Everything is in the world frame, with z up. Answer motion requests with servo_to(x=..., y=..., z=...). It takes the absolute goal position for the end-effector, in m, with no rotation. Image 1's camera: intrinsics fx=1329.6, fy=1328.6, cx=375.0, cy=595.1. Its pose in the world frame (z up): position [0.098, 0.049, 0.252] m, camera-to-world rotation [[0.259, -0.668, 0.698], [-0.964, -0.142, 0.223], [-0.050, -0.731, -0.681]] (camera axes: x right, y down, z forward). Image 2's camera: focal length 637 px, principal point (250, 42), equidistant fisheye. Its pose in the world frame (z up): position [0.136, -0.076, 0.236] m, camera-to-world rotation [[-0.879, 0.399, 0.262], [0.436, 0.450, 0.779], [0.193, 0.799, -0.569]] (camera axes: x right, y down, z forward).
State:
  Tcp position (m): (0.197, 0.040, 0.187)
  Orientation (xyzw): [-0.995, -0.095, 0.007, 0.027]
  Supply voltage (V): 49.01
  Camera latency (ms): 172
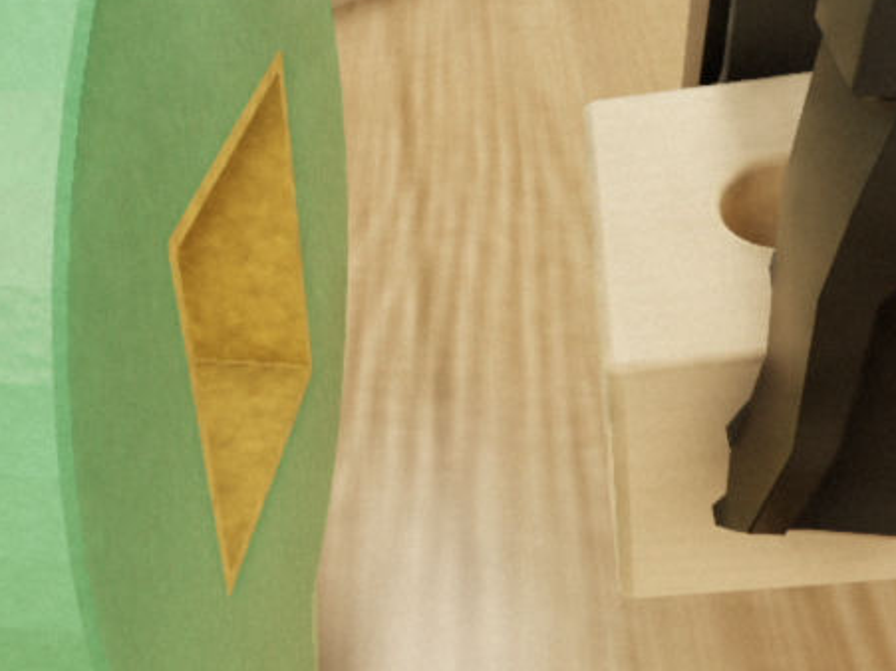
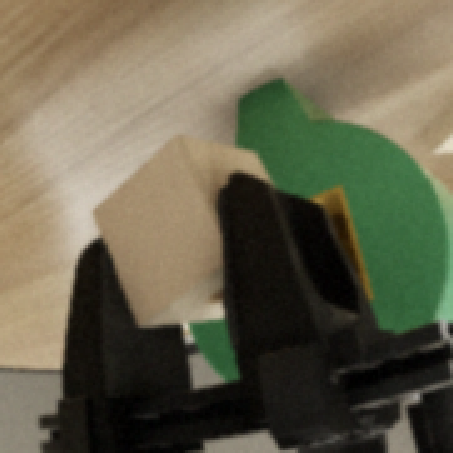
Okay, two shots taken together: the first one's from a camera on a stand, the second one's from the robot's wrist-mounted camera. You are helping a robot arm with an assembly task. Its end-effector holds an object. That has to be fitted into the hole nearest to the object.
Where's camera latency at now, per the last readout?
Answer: 172 ms
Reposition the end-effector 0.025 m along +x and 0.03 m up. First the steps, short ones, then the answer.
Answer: Now at (0.197, 0.040, 0.187)
Move by (0.025, 0.000, 0.030)
x: 0.197 + 0.025 = 0.222
y: 0.040 + 0.000 = 0.040
z: 0.187 + 0.030 = 0.217
=> servo_to(x=0.222, y=0.040, z=0.217)
